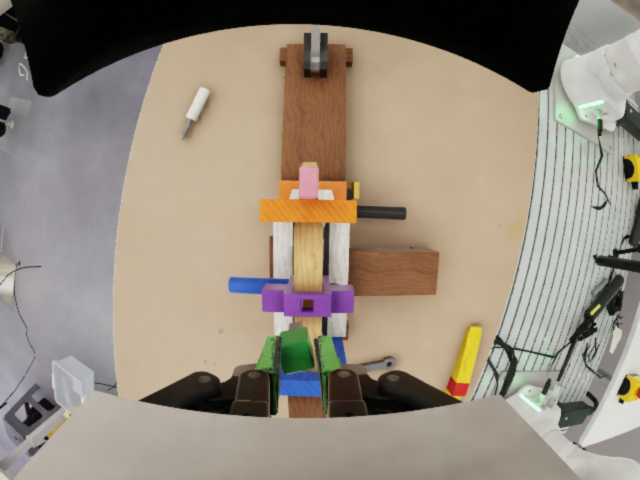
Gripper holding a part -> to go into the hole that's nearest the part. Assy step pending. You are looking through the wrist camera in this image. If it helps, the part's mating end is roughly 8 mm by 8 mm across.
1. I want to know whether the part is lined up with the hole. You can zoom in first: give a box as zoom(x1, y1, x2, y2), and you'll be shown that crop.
zoom(250, 270, 350, 370)
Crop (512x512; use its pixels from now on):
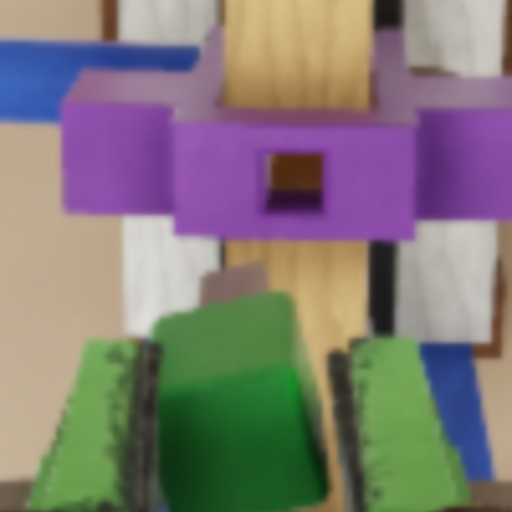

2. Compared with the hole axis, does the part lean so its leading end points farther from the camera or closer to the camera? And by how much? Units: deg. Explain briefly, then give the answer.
If it were straight, the part would be seen about 22° from end-on
It's seen about 19° from end-on
Its rear end leans 22 - 19 = 3° closer to the camera, so its leading end points farther from the camera
Answer: 3° farther

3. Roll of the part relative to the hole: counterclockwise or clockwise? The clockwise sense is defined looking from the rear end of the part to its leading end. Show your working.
Across its leading end, its midline runs from (218, 288) to (263, 278)
Matched to the hole, that would run from (217, 283) to (264, 283)
So it's rolled about 14° counterclockwise
Answer: counterclockwise

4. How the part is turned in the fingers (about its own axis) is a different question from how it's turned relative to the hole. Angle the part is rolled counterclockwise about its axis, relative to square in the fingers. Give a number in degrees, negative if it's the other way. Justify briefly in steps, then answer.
Across its leading end, its midline runs from (218, 288) to (263, 278)
Square in the fingers, that would run from (217, 283) to (264, 284)
So it's rolled about 14° counterclockwise
Answer: 14

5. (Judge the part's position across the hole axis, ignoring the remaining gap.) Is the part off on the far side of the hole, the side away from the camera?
Yes

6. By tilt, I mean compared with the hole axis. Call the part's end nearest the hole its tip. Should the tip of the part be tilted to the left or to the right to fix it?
The tip should be tilted to the right.
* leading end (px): (241, 283)
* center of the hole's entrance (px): (293, 183)
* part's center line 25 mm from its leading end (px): (237, 355)
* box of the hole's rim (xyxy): [261, 152, 326, 213]
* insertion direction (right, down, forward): [0.00, -0.10, 1.00]
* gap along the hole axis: 32.4 mm
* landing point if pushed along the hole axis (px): (256, 202)
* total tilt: 4°
